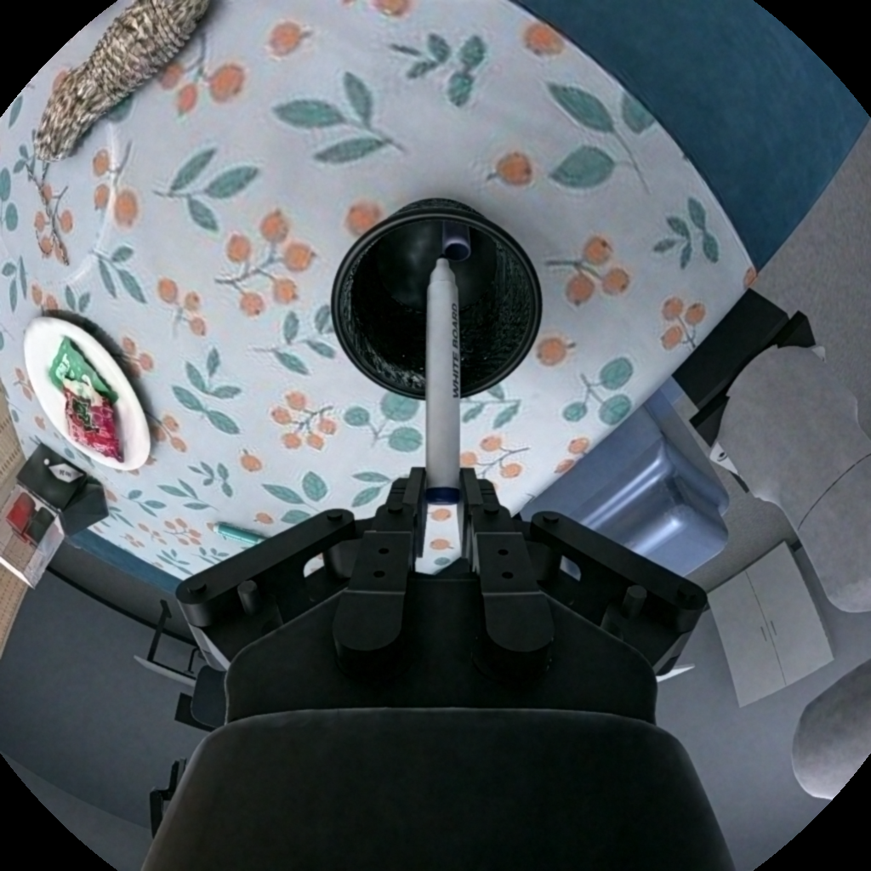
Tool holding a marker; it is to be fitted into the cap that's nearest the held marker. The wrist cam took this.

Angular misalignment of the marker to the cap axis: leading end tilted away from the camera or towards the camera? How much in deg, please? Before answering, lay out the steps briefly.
Leading end at (442, 254)
50 mm back along its center line: (442, 327)
If it were straight, that would be at (442, 328)
The difference has a component of 1.0 px towards the camera
At about 1.13 px/mm, that's 1.0 / 1.13 = 0.9 mm
Its tail end leans asin(0.9 / 50) = 1° that way, so its leading end points away from the camera
Final answer: away, 1°
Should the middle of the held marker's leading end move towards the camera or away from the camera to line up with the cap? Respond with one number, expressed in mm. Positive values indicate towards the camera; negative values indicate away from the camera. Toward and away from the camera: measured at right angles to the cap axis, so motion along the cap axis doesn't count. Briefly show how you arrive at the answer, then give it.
Leading end at (442, 254), cap at (456, 252)
Gap along the axis ≈ 6.0 mm
Pushed straight in, it lands at (442, 247)
Its miss has a component of 5.1 px towards the camera
Scale that way ≈ 1.22 px/mm
Offset = 5.1 / 1.22 = 4.2 mm
Final answer: -4.2
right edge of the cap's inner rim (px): (468, 252)
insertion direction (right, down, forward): [0.01, -0.96, 0.29]
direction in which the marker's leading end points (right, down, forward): [0.01, -0.95, 0.31]
